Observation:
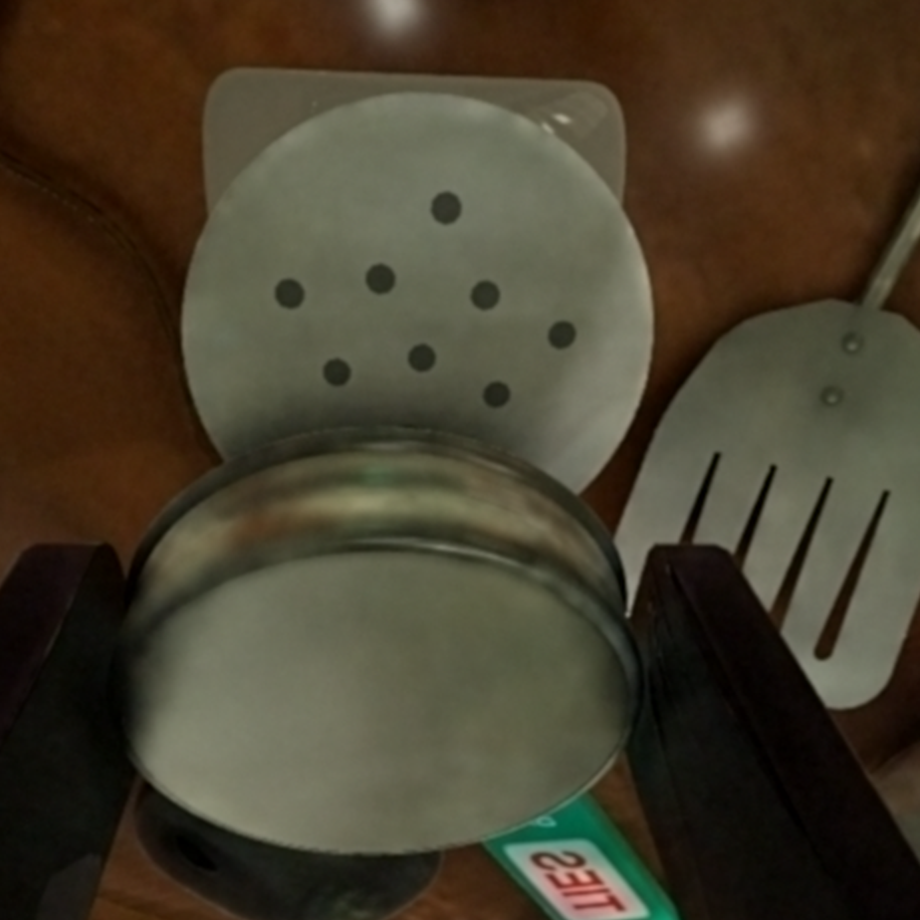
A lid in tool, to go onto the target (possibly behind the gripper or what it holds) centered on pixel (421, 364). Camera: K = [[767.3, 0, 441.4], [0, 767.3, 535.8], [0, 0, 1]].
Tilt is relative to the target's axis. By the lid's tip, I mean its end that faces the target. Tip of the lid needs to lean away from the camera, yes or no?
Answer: Yes
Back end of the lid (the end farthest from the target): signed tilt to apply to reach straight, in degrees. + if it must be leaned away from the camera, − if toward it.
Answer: -11°
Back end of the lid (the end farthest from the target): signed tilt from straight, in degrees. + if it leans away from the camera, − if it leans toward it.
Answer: 11°
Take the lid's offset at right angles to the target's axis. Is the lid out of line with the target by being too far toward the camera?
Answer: No
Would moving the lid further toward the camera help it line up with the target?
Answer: Yes
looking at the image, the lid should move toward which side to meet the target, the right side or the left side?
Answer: the right side
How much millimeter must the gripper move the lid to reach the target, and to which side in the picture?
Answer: 3.9 mm to the right
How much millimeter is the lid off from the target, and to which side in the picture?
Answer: 3.9 mm to the left
